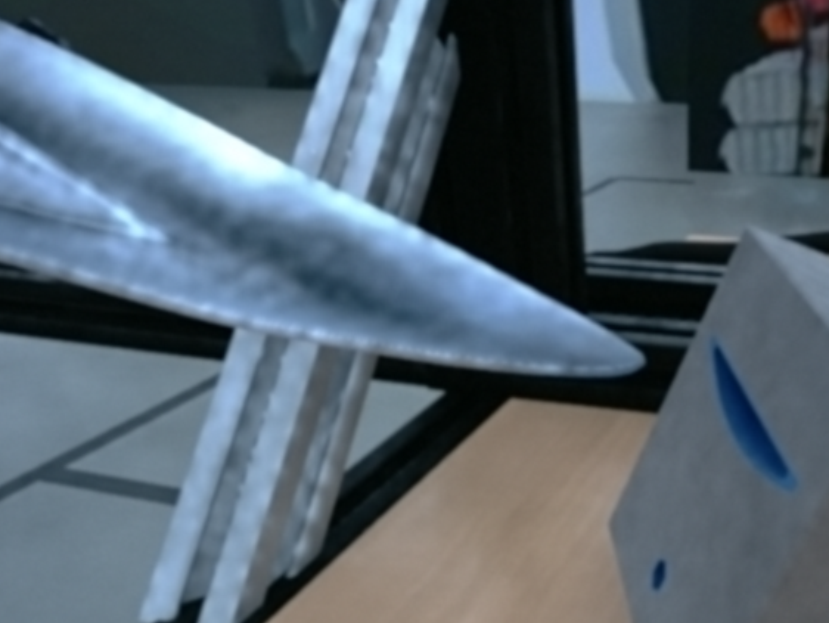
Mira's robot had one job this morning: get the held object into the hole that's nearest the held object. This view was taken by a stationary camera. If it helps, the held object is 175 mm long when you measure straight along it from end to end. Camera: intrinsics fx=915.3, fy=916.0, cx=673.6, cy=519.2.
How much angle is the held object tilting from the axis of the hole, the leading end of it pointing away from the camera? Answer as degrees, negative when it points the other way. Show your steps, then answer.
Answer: If it were straight, the held object would be seen about 72° from end-on
It's seen about 67° from end-on
Its back end leans 72 - 67 = 5° toward the camera, so its leading end points away from the camera
Answer: 5

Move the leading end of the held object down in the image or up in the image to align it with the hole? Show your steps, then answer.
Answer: Leading end at (643, 360), hole at (740, 416)
Gap along the axis ≈ 14.3 mm
Pushed straight in, it lands at (753, 395)
Its miss has a component of 23.1 px up in the image
Scale that way ≈ 8.47 px/mm
Offset = 23.1 / 8.47 = 2.7 mm
Answer: down

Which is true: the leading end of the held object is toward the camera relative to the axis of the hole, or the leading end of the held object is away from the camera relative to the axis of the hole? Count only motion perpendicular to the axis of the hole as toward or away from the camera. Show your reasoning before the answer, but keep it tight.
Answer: Leading end at (643, 360), hole at (740, 416)
Gap along the axis ≈ 14.3 mm
Pushed straight in, it lands at (753, 395)
Its miss has a component of 5.4 px toward the camera
Scale that way ≈ 3.56 px/mm
Offset = 5.4 / 3.56 = 1.5 mm
Answer: toward

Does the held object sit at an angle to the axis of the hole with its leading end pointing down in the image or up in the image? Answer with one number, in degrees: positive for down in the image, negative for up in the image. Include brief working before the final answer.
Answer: Leading end at (643, 360)
50 mm back along its center line: (135, 216)
If it were straight, that would be at (146, 199)
The difference has a component of 19.3 px down in the image
At about 11.37 px/mm, that's 19.3 / 11.37 = 1.7 mm
Its back end leans asin(1.7 / 50) = 2° that way, so its leading end points up in the image
Answer: -2
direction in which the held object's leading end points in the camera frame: [0.87, 0.17, 0.46]
